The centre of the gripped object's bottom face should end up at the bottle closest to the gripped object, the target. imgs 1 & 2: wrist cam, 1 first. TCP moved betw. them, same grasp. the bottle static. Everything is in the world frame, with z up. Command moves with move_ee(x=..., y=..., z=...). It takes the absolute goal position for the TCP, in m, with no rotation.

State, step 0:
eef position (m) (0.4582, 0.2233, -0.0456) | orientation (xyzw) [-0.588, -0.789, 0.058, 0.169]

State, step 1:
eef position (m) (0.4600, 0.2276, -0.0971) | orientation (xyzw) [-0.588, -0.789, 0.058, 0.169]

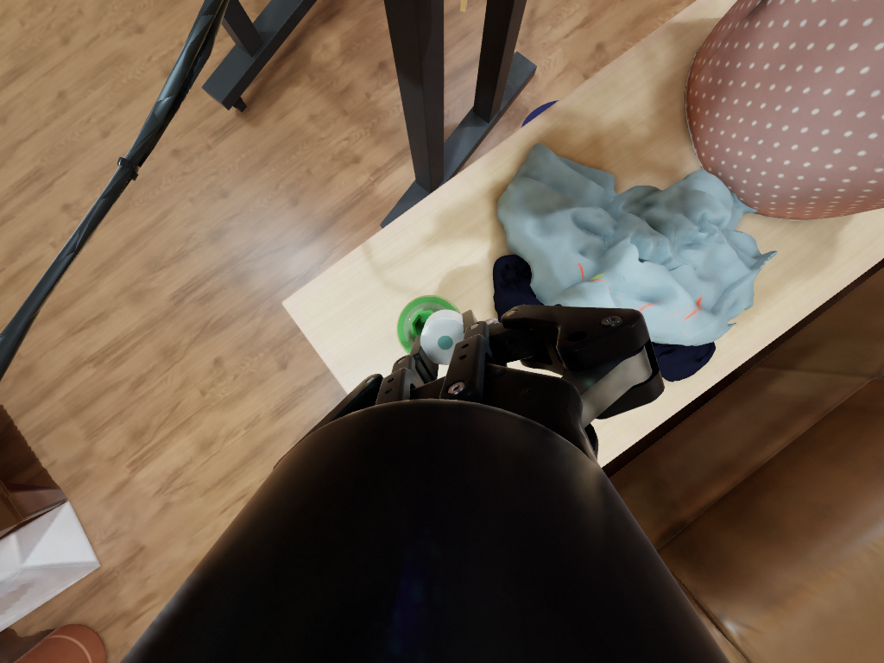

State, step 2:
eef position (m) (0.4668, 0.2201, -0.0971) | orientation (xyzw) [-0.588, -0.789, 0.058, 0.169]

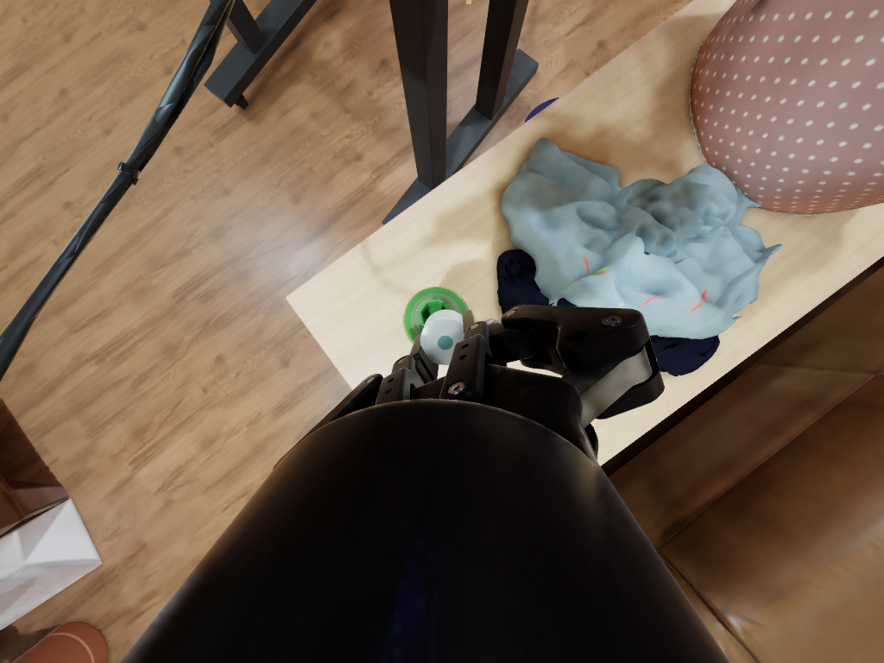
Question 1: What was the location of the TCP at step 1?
(0.4600, 0.2276, -0.0971)
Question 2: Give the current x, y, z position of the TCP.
(0.4668, 0.2201, -0.0971)
